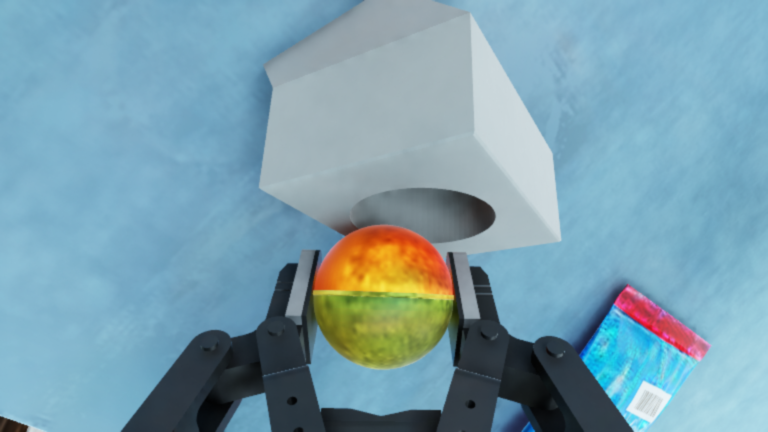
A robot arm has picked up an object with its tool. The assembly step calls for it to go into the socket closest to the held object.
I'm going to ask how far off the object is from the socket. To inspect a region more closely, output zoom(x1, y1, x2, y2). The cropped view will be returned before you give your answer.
zoom(250, 90, 580, 420)
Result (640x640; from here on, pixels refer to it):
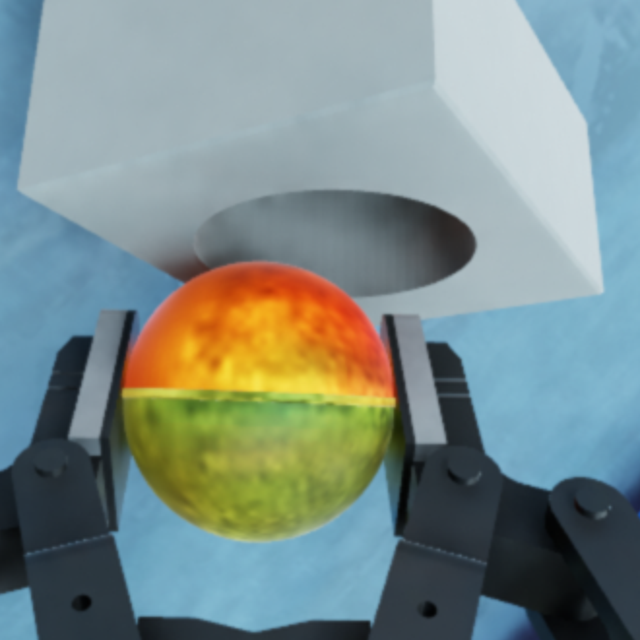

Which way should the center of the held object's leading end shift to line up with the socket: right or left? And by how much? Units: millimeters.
Right, 13 mm

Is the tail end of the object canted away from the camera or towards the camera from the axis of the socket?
Away

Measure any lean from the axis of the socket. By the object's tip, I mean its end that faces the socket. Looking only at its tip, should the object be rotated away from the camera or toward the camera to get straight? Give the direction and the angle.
Away from the camera, 13.3°

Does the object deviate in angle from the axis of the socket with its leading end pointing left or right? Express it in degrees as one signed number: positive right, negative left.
0.4
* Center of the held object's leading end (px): [263, 263]
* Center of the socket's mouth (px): [333, 250]
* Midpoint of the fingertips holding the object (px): [259, 362]
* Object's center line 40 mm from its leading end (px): [255, 486]
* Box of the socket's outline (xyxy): [194, 189, 475, 298]
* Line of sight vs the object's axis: 81.7°
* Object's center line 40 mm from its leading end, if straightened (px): [255, 483]
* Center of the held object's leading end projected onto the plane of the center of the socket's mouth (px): [264, 253]
